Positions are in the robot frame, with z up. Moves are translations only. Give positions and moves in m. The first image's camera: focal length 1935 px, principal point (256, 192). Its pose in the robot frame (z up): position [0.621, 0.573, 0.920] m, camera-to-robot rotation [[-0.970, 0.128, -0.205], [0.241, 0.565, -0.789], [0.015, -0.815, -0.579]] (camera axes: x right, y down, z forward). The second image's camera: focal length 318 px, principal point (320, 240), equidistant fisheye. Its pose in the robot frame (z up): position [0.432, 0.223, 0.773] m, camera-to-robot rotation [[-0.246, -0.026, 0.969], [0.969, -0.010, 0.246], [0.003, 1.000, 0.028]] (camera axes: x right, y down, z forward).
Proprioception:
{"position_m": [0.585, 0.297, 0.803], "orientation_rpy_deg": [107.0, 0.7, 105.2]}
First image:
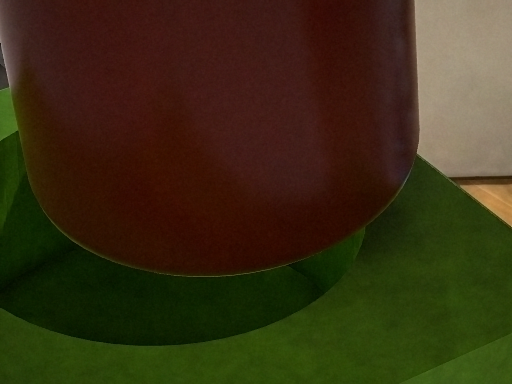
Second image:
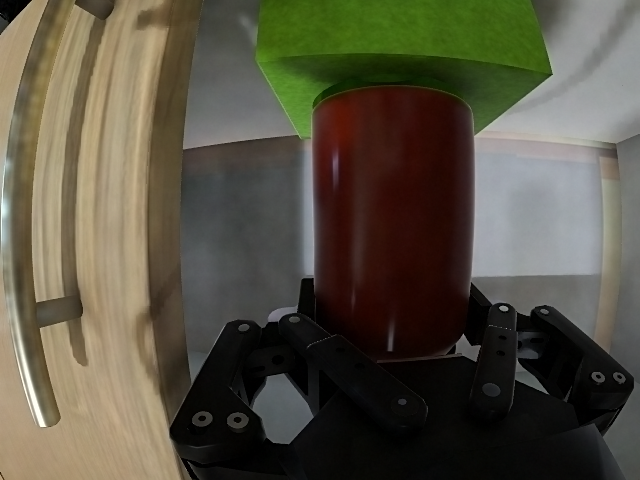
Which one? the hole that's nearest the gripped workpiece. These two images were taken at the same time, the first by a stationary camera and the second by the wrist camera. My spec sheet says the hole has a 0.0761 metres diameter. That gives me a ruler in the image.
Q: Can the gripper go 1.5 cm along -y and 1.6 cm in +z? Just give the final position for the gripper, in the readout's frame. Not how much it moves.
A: [0.585, 0.282, 0.819]
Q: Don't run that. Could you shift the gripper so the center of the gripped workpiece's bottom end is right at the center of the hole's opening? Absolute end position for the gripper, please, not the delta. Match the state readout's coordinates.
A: [0.599, 0.303, 0.797]
